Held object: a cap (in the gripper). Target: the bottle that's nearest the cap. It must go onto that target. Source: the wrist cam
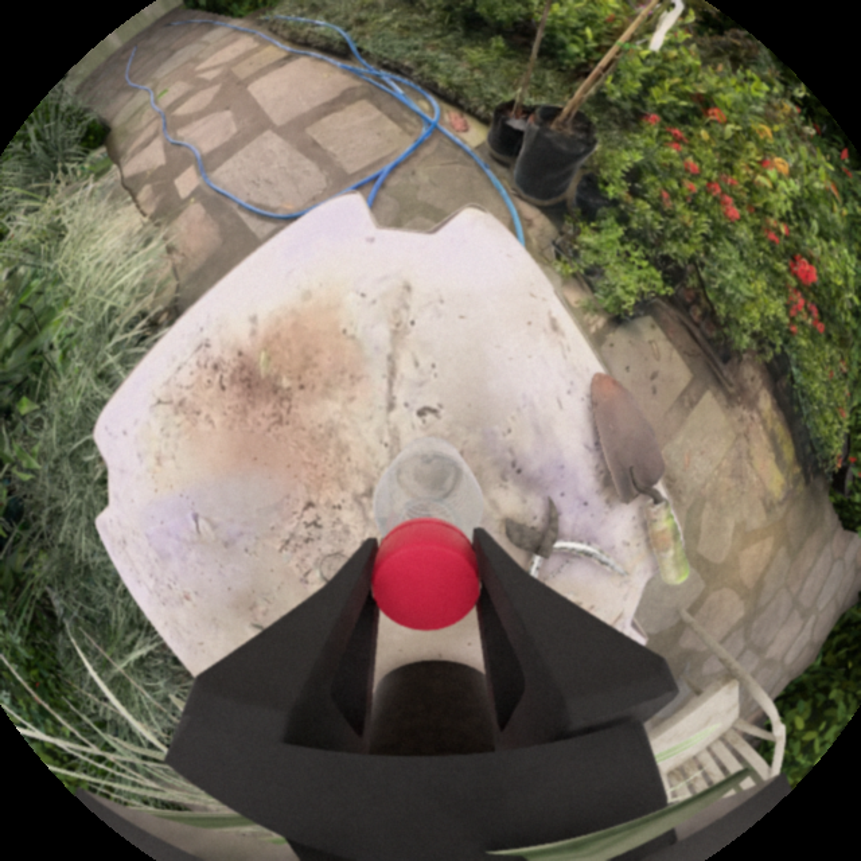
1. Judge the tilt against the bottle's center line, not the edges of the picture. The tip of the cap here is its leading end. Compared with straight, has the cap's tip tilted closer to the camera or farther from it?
Closer to the camera.
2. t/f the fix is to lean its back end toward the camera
true
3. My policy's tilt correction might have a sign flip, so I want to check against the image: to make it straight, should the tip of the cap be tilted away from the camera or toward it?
The tip should be tilted away from the camera.
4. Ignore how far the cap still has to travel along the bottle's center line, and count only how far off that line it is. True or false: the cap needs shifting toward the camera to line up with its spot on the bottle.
False
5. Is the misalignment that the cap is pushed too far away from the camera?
No
